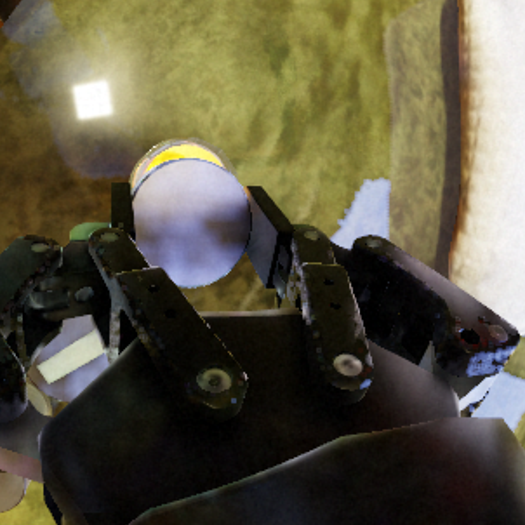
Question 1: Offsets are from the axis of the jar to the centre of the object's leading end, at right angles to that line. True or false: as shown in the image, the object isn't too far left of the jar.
False

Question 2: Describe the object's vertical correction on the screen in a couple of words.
Move it up
